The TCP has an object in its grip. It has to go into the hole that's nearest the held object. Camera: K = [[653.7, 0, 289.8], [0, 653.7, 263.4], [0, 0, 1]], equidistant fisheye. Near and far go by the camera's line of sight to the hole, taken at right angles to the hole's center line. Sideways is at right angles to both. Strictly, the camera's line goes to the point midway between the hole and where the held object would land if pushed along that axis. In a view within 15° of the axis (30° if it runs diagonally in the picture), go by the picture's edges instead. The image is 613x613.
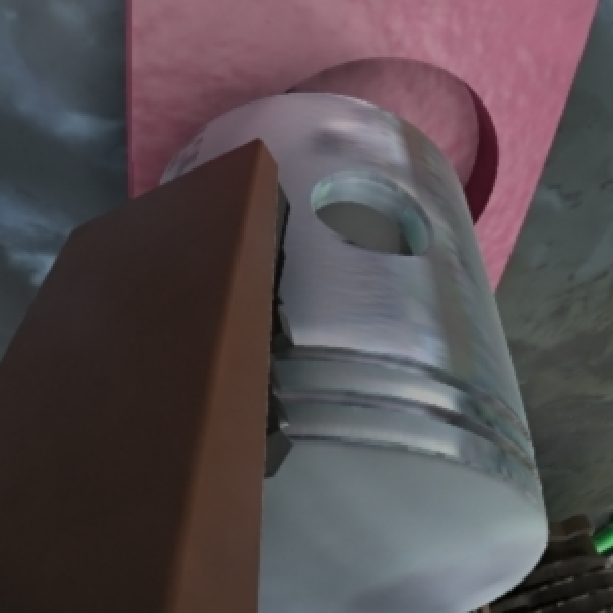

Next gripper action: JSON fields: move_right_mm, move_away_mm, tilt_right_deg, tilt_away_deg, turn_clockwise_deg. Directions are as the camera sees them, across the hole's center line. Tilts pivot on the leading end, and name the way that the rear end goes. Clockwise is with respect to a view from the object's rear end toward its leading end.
{"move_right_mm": 13.9, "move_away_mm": 6.5, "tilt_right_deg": 12, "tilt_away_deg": 5, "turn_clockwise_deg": 0}
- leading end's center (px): (310, 237)
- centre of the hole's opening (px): (369, 189)
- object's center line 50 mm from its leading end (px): (304, 486)
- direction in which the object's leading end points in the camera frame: [0.04, -0.65, 0.76]
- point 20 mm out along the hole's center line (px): (402, 252)
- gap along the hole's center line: 13.9 mm
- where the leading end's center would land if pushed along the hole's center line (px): (294, 193)
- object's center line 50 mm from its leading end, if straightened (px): (394, 479)
